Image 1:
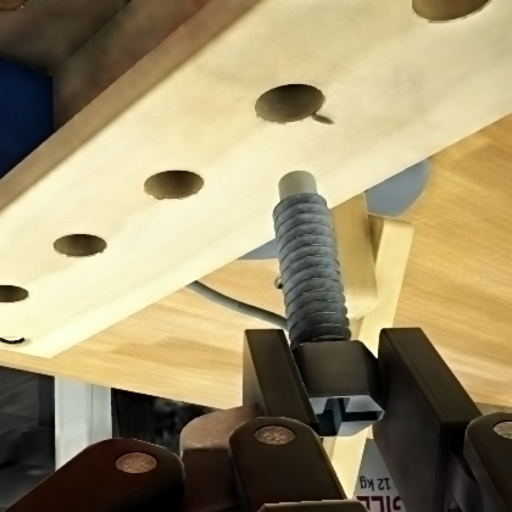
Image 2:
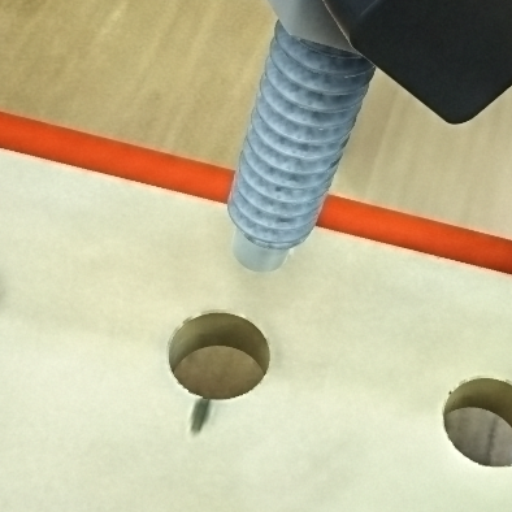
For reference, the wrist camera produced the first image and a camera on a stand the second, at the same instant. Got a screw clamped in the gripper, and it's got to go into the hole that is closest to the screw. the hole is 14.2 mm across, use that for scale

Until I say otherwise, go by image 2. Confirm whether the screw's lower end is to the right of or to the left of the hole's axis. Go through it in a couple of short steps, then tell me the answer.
Leading end at [258, 252], hole at [219, 354]
Gap along the axis ≈ 21.0 mm
Pushed straight in, it lands at [252, 334]
Its miss has a component of 31.4 px to the right
Scale that way ≈ 6.98 px/mm
Offset = 31.4 / 6.98 = 4.5 mm
Answer: right
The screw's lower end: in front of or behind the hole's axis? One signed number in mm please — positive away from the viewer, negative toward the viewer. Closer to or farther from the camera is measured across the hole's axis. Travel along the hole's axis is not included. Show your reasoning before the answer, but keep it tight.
Image 2: leading end at [258, 252], hole at [219, 354]
Image 1: leading end at [296, 181], hole at [289, 104]
Let g be the gap along the axis, d the offset away from image 2's camera, and s the offset to the right in image 2
s ≈ 4.5 mm
In image 2 it looks 13.2 mm out along the axis: 0.49 g + 0.87 d - 0.03 s = 13.2
In image 1 it looks 14.6 mm out along the axis: 0.84 g - 0.32 d - 0.44 s = 14.6
Solving: g = 21.1 mm, d = 3.5 mm
Answer: 3.5
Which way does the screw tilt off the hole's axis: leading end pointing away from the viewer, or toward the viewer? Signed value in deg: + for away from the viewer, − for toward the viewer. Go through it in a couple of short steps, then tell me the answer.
If it were straight, the screw would be seen about 35° from end-on
It's seen about 40° from end-on
Its back end leans 40 - 35 = 5° away from the viewer, so its leading end points toward the viewer
Answer: -5
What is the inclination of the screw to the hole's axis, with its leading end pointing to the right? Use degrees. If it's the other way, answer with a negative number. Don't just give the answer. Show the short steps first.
Leading end at [258, 252]
30 mm back along its center line: [316, 77]
If it were straight, that would be at [271, 85]
The difference has a component of 44.7 px to the right
At about 9.64 px/mm, that's 44.7 / 9.64 = 4.6 mm
Its back end leans asin(4.6 / 30) = 9° that way, so its leading end points to the left
Answer: -9
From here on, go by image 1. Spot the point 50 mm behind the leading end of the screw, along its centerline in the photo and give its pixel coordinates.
[331, 411]
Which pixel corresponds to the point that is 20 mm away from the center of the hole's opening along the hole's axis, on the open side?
[298, 189]
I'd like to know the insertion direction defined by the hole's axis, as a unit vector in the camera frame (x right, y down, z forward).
[-0.04, -0.94, 0.33]
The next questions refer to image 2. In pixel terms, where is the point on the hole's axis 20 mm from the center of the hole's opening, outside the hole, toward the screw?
[221, 277]
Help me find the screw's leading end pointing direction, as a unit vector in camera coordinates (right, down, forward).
[-0.32, 0.54, 0.78]
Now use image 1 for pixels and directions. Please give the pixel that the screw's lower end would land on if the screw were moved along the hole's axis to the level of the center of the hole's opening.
[286, 89]
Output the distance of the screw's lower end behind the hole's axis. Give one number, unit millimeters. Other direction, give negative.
-5.7
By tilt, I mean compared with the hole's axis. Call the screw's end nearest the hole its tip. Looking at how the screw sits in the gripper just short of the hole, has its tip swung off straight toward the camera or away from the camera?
Its tip has swung 10° away from the camera.
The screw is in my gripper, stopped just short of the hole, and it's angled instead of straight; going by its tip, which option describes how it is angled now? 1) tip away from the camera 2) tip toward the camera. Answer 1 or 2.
1
